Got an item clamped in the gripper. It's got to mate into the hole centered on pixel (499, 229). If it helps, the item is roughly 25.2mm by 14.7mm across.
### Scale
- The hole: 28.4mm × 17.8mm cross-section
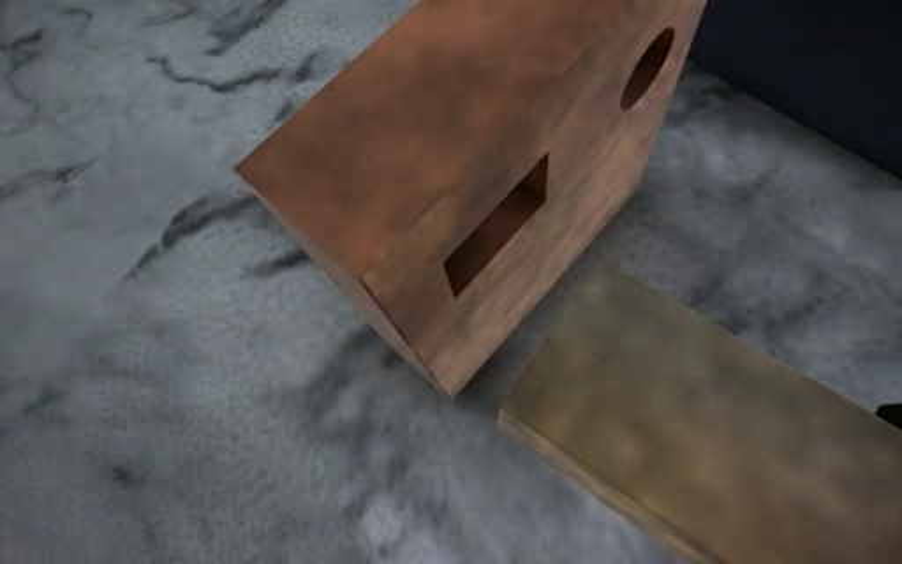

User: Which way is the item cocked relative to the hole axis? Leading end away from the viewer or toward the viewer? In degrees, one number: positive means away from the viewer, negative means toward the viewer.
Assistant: -4
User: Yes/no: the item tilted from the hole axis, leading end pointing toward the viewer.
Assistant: Yes
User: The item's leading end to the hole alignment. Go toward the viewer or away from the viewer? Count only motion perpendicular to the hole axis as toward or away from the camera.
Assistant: Away
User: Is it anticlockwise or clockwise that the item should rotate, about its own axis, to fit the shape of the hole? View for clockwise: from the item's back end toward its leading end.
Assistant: Anticlockwise
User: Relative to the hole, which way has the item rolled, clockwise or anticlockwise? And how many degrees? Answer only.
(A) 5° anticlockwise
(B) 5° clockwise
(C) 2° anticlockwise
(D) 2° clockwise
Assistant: B
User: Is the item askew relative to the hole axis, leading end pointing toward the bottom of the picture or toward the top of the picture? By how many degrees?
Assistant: 6° down
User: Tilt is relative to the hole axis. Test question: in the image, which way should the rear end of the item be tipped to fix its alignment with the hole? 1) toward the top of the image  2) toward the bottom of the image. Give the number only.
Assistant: 2
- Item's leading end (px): (546, 344)
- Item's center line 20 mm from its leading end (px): (675, 427)
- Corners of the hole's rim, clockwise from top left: (549, 150), (545, 201), (455, 299), (442, 263)
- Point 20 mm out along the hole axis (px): (586, 292)
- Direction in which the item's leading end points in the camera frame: [-0.81, -0.52, 0.28]
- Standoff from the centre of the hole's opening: 22.7 mm
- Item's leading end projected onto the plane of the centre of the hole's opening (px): (432, 253)
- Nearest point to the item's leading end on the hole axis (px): (598, 301)
